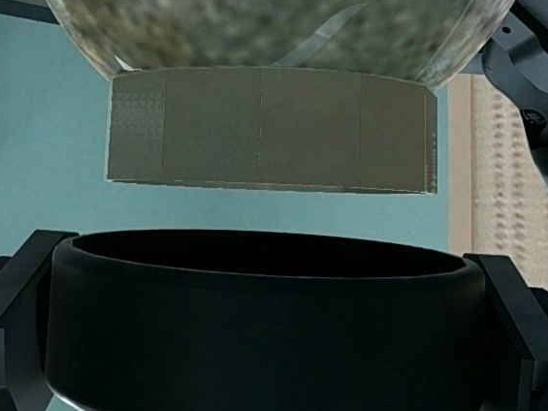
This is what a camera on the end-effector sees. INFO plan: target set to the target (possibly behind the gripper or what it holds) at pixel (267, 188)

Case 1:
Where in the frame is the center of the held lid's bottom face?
(266, 248)
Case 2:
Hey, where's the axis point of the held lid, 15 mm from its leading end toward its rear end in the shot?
(262, 347)
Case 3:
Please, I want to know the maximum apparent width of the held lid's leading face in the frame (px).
430
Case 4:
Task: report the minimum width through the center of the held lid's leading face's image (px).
47
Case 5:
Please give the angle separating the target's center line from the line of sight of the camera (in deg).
88.7
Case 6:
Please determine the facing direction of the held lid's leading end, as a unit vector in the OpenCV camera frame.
[0.05, -0.99, 0.11]
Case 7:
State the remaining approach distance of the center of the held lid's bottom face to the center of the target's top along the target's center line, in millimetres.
9.7 mm
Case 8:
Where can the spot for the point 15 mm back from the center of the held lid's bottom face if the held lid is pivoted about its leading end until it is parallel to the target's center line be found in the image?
(263, 349)
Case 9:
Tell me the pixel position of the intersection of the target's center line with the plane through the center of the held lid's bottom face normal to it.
(265, 244)
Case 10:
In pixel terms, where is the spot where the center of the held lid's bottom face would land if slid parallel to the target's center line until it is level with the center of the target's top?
(268, 185)
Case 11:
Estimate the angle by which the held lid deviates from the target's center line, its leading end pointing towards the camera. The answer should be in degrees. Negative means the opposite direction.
+3.6
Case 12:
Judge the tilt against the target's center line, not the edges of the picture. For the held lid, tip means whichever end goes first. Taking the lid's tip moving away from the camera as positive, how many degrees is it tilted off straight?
-3.6°
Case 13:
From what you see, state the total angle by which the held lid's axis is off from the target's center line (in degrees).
3.6
